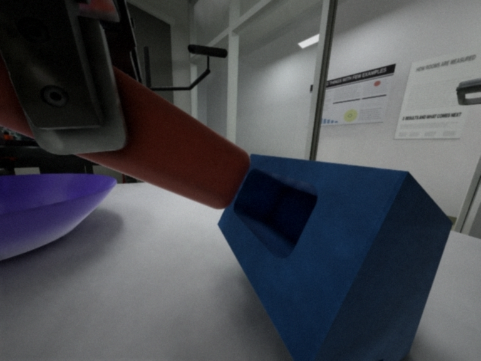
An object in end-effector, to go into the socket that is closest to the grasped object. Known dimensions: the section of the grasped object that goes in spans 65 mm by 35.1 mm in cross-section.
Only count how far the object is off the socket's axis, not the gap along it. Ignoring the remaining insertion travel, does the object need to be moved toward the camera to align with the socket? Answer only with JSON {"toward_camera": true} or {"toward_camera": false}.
{"toward_camera": true}
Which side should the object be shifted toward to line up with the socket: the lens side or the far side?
the lens side
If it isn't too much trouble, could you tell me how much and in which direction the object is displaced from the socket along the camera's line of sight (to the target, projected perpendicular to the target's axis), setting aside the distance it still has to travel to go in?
23 mm away from the camera
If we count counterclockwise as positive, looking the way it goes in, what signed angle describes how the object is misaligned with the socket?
2°
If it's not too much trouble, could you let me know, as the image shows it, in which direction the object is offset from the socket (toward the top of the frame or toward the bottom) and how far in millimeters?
Toward the top of the frame, 4 mm
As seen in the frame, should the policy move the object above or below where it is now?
Below
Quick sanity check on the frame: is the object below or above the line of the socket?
Above
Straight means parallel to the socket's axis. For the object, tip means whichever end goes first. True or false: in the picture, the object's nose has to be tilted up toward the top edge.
True
